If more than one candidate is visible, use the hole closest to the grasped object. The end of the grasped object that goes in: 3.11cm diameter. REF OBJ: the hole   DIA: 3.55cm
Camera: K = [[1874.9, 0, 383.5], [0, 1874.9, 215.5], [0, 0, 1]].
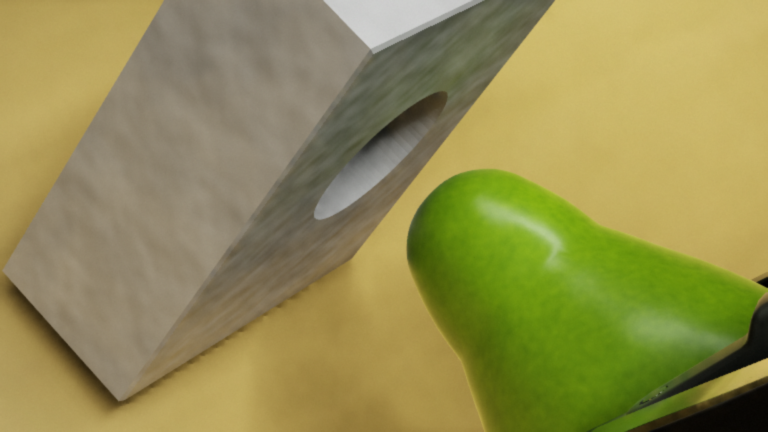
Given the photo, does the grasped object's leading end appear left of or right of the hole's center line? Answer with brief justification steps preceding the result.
Leading end at (433, 194), hole at (381, 156)
Gap along the axis ≈ 12.5 mm
Pushed straight in, it lands at (390, 149)
Its miss has a component of 11.0 px right
Scale that way ≈ 5.1 px/mm
Offset = 11.0 / 5.1 = 2.2 mm
Final answer: right
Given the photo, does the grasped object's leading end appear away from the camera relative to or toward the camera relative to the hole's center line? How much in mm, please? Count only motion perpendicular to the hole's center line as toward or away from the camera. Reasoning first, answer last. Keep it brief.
Leading end at (433, 194), hole at (381, 156)
Gap along the axis ≈ 12.5 mm
Pushed straight in, it lands at (390, 149)
Its miss has a component of 1.1 px away from the camera
Scale that way ≈ 1.03 px/mm
Offset = 1.1 / 1.03 = 1.1 mm
Final answer: 1.1 mm away
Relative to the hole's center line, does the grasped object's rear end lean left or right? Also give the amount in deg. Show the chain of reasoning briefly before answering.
Leading end at (433, 194)
50 mm back along its center line: (615, 379)
If it were straight, that would be at (612, 381)
The difference has a component of 3.4 px right
At about 5.26 px/mm, that's 3.4 / 5.26 = 0.6 mm
Its rear end leans asin(0.6 / 50) = 1° that way, so its leading end points left
Final answer: 1° right
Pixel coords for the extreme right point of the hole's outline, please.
(447, 92)
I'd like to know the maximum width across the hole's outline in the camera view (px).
181
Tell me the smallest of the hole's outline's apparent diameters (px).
37
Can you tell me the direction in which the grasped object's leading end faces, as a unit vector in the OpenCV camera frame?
[-0.69, -0.70, 0.19]
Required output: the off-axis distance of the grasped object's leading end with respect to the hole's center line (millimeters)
2.4
